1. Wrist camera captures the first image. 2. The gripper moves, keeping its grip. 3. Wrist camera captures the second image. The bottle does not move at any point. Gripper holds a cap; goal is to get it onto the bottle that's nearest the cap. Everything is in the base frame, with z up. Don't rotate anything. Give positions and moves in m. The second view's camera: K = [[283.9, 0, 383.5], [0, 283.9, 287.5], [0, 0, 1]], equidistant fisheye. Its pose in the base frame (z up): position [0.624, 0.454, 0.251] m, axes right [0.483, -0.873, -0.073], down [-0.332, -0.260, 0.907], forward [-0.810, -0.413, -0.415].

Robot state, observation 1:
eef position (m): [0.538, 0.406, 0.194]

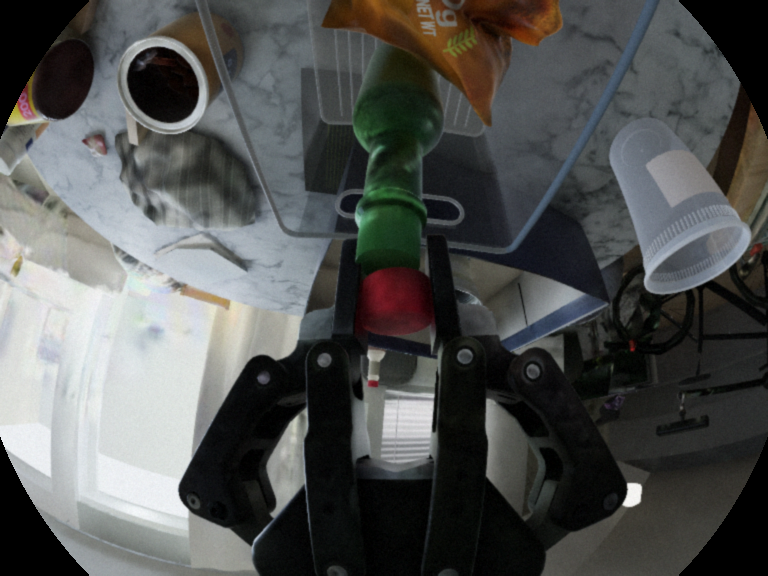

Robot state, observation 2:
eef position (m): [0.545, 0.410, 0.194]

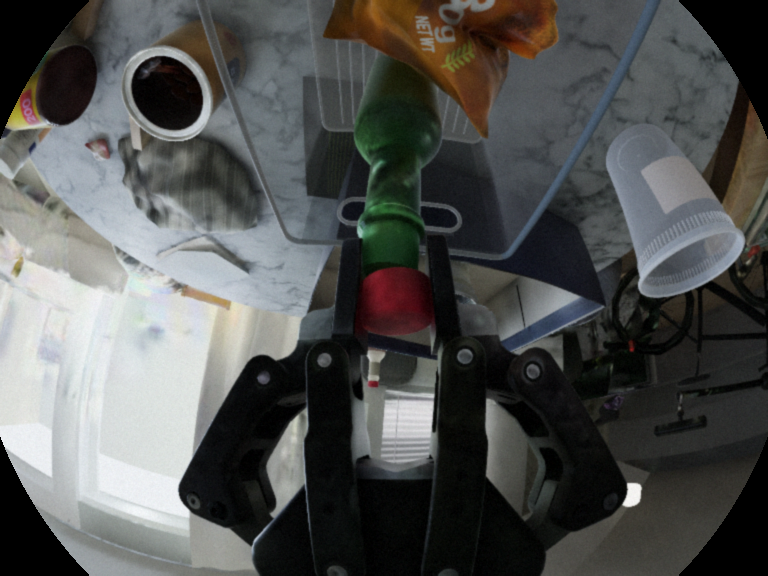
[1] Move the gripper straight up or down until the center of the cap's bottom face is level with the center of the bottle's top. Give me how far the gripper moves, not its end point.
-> [0.000, 0.000, -0.003]
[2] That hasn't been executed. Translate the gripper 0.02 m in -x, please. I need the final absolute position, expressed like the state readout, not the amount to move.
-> [0.525, 0.410, 0.194]
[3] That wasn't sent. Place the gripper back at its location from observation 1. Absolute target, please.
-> [0.538, 0.406, 0.194]
